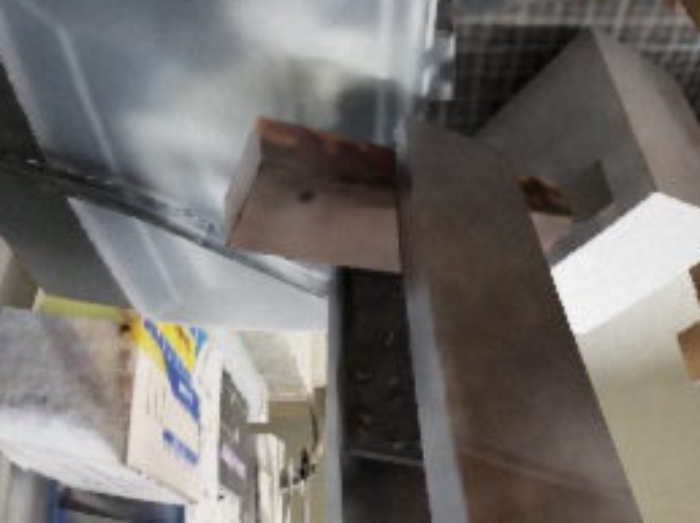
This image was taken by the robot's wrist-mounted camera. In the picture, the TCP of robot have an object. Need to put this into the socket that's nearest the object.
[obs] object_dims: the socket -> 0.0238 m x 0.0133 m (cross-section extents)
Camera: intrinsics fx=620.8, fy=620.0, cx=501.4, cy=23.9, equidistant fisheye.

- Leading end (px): (537, 232)
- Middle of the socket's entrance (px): (572, 206)
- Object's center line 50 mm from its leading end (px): (328, 201)
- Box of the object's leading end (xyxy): [502, 179, 576, 283]
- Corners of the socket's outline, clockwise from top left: (536, 209), (599, 158), (613, 201), (546, 251)
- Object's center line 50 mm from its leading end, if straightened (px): (336, 165)
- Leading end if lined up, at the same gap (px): (531, 191)
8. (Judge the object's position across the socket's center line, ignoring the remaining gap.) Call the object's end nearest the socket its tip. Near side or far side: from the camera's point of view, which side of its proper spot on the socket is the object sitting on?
Near side
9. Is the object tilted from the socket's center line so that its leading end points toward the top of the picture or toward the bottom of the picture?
Up
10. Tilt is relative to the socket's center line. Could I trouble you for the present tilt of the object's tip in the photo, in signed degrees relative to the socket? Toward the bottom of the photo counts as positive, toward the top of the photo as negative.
-8°
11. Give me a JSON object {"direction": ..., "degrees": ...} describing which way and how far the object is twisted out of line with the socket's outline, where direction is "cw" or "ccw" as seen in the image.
{"direction": "ccw", "degrees": 11}
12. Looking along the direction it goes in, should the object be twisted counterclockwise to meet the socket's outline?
No.
